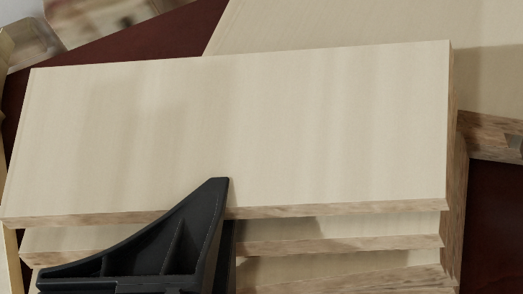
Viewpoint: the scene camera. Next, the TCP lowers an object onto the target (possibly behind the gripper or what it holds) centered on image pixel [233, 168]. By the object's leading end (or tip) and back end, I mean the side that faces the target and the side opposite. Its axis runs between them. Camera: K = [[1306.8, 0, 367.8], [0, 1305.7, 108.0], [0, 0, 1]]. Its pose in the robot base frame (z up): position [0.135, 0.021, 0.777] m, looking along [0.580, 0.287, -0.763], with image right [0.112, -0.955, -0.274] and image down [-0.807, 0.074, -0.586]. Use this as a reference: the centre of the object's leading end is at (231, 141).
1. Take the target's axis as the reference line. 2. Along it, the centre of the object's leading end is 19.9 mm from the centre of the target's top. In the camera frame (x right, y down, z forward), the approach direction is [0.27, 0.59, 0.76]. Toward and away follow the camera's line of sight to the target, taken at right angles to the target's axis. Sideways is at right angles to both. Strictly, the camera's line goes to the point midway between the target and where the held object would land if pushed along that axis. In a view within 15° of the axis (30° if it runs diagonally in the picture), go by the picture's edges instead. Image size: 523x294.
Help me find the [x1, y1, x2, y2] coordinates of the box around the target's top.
[17, 82, 453, 253]
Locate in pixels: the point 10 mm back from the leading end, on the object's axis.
(226, 133)
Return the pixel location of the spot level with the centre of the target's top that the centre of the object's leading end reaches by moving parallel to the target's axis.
(242, 159)
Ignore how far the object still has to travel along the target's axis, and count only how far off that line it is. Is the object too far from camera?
Yes
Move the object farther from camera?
No
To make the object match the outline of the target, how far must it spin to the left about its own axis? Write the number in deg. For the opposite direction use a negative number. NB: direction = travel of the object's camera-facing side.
2
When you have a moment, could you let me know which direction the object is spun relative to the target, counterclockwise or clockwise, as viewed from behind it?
Counterclockwise
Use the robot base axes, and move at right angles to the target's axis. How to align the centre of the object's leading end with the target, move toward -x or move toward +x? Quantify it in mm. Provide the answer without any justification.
7 mm -x
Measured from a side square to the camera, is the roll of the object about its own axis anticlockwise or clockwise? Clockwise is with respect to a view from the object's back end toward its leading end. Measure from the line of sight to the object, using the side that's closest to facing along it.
clockwise
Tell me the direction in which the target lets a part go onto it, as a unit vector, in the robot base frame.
[0.00, 0.00, -1.00]
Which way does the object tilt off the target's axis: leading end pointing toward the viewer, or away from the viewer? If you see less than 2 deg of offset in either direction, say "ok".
away
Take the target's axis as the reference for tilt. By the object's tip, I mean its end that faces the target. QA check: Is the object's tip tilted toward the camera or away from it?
The tip is tilted 7° away from the camera.
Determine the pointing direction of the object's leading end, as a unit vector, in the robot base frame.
[0.09, 0.09, -0.99]
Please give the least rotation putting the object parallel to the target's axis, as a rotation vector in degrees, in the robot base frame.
[-5, 5, 0]
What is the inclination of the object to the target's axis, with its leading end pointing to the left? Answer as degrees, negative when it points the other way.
1
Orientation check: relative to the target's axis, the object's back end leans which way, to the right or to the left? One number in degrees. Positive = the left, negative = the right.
-1
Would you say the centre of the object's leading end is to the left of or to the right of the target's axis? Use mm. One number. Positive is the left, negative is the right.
-8
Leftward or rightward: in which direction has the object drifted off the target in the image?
Rightward
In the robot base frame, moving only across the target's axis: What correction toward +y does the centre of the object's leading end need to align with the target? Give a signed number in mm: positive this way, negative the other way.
5
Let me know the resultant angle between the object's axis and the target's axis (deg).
7
